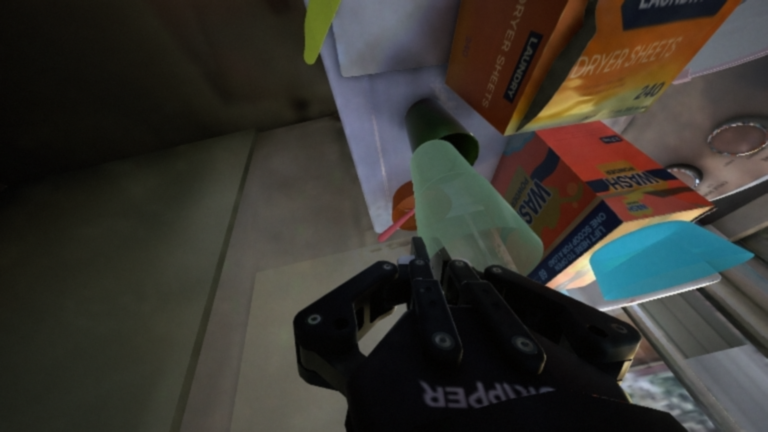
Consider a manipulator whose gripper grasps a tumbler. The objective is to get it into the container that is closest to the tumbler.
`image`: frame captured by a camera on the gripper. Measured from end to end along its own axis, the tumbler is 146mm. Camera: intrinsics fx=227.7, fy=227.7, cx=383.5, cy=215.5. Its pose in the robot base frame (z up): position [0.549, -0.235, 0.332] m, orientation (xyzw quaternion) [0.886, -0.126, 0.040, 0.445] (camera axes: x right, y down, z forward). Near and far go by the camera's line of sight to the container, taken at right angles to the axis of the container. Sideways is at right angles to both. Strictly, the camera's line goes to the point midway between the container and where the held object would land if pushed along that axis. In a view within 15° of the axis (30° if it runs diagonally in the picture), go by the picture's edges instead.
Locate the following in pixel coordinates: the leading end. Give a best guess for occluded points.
[432, 161]

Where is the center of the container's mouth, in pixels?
[447, 161]

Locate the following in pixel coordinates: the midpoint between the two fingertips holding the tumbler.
[424, 249]

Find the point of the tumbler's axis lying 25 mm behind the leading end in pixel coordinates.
[438, 172]

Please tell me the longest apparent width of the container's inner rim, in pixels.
66

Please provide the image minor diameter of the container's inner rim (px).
43

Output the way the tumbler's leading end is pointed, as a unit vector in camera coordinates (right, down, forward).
[-0.07, -0.67, 0.74]

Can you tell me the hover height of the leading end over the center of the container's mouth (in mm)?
7.7

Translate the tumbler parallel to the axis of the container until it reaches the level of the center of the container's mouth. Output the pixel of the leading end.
[430, 157]

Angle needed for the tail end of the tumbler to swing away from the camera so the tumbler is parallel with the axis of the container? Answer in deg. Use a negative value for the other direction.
+12

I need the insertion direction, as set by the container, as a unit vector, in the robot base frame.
[0.00, 0.00, -1.00]

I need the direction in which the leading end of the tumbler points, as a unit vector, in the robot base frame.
[0.08, -0.19, -0.98]

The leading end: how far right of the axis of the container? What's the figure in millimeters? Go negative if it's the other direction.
-14.6

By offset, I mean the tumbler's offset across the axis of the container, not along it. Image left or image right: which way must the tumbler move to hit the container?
Image right

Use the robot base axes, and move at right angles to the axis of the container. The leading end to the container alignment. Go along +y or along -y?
-y

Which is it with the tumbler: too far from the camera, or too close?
Too close to the camera, 19.7 mm.

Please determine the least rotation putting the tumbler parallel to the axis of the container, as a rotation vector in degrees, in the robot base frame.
[11, 5, 0]
